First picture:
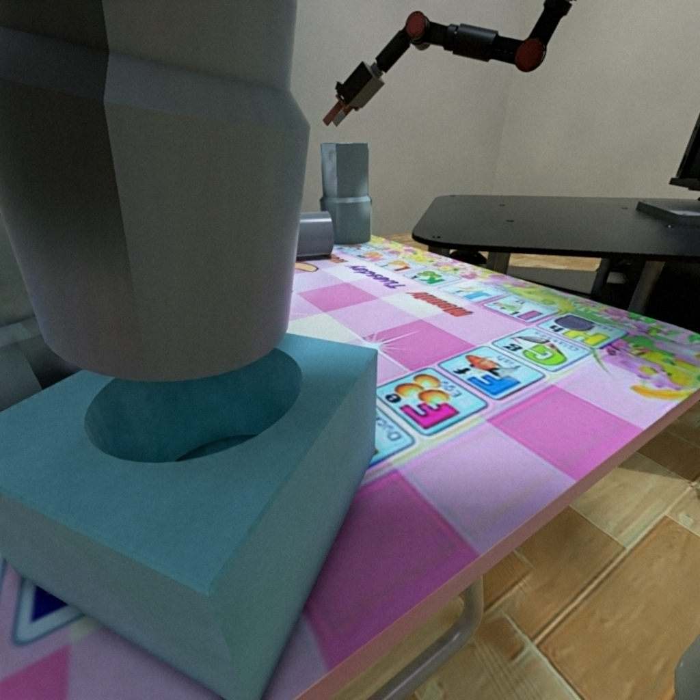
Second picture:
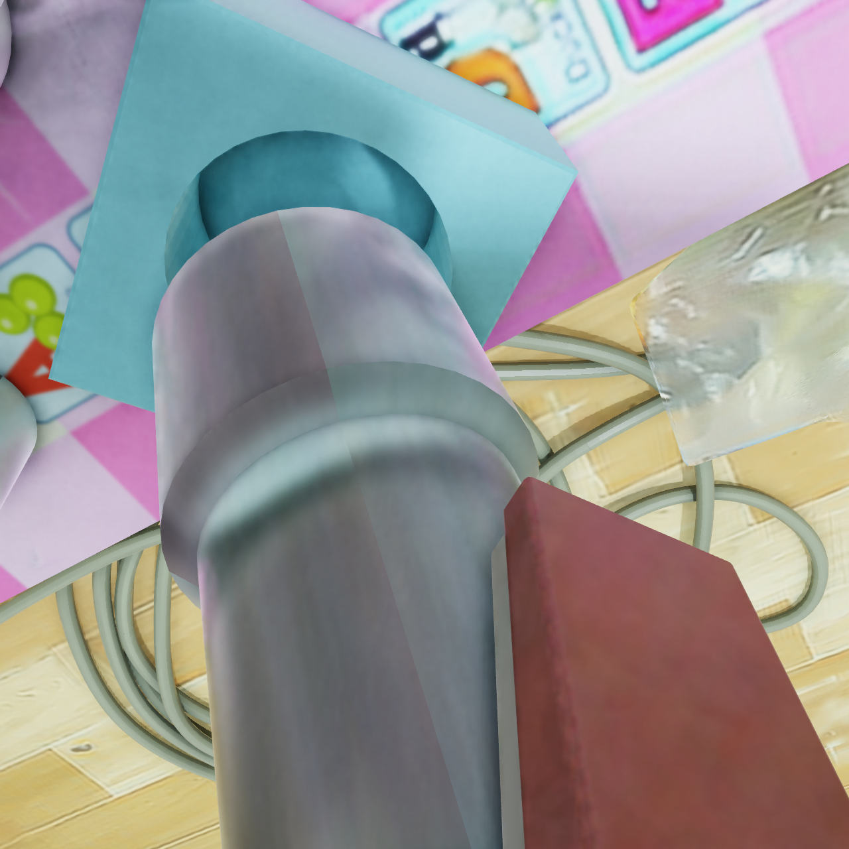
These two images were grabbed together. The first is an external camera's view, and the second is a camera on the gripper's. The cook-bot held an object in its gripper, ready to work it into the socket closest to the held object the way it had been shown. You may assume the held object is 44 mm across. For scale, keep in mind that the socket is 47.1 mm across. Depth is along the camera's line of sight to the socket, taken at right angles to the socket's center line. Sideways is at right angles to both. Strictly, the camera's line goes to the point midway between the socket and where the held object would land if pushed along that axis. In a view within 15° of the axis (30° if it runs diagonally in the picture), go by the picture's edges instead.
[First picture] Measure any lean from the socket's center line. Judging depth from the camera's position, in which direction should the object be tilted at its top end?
Away from the camera's position

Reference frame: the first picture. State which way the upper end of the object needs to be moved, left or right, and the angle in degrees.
Left, 8 degrees

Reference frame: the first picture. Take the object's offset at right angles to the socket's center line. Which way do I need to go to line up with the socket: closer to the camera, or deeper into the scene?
Deeper into the scene.

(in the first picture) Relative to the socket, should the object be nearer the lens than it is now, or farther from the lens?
Farther
